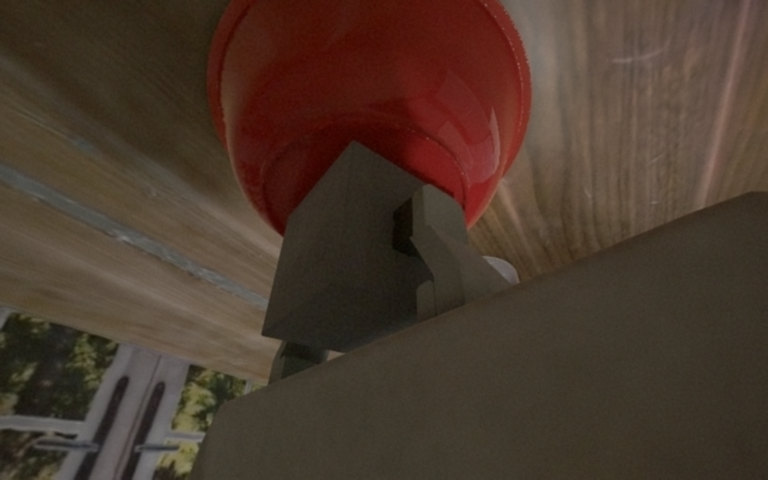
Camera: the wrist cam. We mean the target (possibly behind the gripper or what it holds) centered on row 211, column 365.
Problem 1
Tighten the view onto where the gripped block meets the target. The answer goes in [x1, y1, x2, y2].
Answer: [220, 40, 540, 360]
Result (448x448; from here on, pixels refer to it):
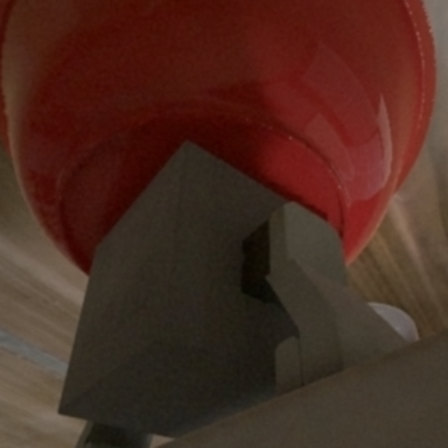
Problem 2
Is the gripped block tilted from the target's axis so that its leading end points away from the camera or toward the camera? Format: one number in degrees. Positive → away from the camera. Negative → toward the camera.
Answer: -3
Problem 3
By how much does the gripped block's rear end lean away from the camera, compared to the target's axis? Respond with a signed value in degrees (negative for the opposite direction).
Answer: +3
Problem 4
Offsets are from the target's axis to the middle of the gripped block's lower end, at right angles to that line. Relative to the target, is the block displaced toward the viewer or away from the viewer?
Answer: Toward the viewer
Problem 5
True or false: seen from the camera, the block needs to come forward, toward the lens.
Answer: False
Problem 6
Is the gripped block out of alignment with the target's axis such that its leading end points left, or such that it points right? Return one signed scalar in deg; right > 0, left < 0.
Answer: -1
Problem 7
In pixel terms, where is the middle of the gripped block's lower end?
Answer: (212, 238)
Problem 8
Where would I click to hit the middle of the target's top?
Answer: (203, 239)
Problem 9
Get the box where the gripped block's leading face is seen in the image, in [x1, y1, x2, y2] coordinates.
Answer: [95, 137, 337, 303]
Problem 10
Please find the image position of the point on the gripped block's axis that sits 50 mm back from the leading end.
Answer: (205, 396)
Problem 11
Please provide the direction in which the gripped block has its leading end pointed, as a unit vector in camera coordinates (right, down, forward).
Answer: [0.01, -0.82, 0.57]
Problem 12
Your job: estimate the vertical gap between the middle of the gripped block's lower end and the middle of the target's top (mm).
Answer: 2.5 mm
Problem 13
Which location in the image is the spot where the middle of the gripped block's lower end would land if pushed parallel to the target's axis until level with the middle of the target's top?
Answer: (212, 233)
